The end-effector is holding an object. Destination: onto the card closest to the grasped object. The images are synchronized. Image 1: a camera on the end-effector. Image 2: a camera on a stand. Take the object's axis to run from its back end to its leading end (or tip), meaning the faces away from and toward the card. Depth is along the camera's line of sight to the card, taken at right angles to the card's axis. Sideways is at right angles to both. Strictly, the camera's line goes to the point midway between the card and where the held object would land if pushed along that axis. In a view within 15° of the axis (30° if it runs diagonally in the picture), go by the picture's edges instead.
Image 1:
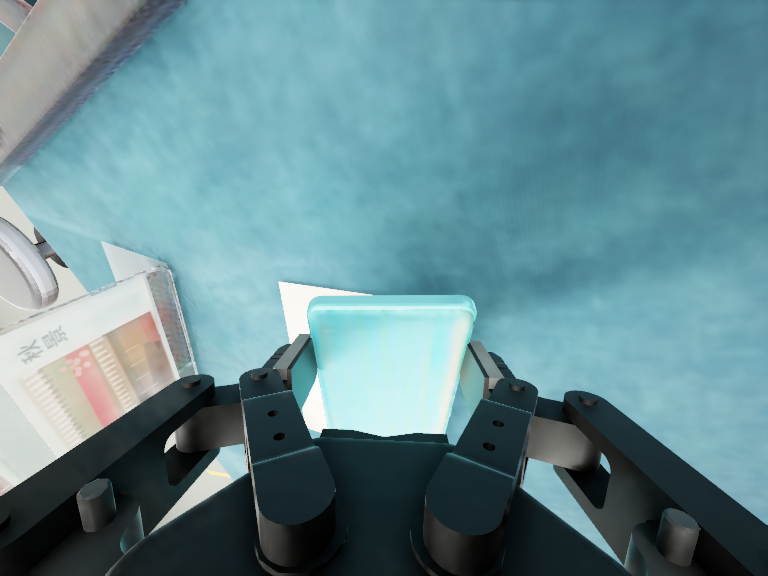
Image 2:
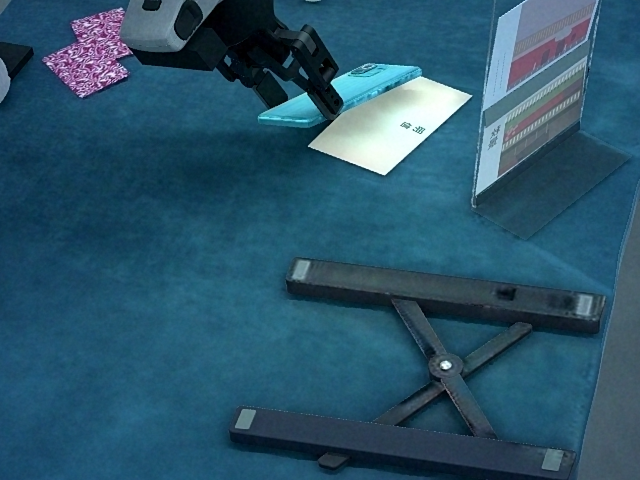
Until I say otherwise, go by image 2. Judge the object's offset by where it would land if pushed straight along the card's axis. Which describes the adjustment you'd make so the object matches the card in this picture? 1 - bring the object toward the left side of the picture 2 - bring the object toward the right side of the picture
2
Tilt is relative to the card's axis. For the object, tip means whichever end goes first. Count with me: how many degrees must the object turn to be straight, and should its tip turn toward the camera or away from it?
21 degrees, away from the camera.
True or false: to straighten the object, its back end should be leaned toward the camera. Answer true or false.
true
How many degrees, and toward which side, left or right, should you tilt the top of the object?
5 degrees, right
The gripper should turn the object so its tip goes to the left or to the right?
So the tip goes to the left.
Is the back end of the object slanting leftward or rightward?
It slants leftward.
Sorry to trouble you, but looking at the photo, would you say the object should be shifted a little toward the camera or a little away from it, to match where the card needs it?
toward
